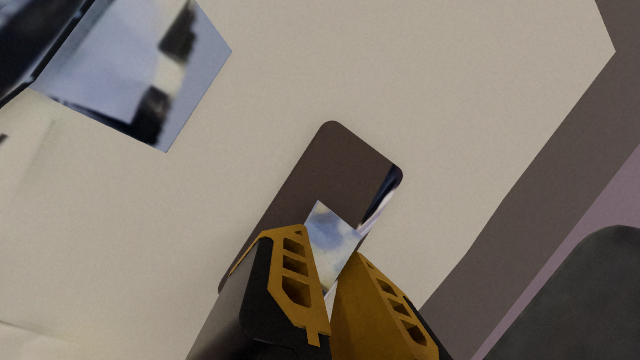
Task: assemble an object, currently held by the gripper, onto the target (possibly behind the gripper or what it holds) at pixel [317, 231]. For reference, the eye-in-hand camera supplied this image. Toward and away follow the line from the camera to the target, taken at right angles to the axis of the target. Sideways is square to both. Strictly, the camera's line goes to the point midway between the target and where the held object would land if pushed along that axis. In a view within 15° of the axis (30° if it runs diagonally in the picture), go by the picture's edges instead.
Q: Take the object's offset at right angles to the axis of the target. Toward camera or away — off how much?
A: 3.3 mm away from the camera.
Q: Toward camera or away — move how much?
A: 3.3 mm toward the camera.
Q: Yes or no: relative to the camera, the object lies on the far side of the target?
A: Yes
